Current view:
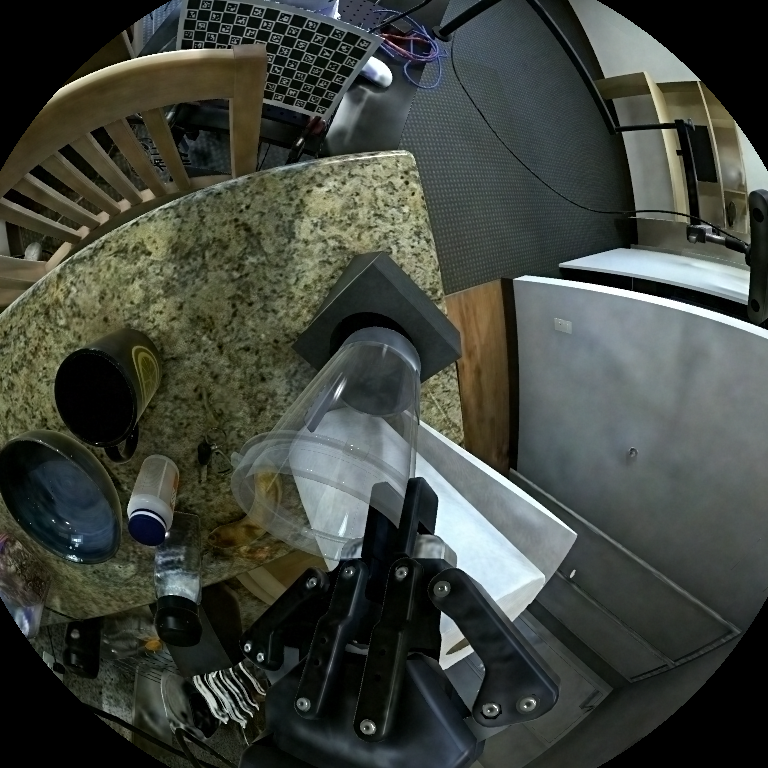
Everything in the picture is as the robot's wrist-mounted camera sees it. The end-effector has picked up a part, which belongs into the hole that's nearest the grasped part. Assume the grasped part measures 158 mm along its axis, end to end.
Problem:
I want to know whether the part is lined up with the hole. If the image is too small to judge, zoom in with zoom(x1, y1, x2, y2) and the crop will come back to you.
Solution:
zoom(220, 230, 590, 600)
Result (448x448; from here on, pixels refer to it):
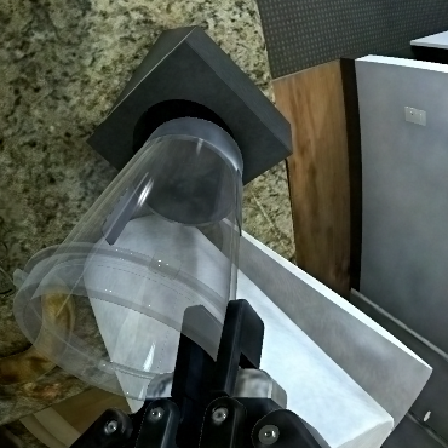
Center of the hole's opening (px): (182, 147)

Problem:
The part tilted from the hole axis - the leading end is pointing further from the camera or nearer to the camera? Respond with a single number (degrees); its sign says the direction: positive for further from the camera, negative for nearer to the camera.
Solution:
0
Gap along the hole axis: 6 mm
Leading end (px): (193, 161)
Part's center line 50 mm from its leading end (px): (176, 203)

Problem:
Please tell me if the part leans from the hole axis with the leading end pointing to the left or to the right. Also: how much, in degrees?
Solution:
Right, 1°

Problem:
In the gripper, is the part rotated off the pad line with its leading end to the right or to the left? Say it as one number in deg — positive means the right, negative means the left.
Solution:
0
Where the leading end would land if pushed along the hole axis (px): (195, 156)
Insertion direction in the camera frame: [0.18, -0.59, 0.79]
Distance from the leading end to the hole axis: 12 mm
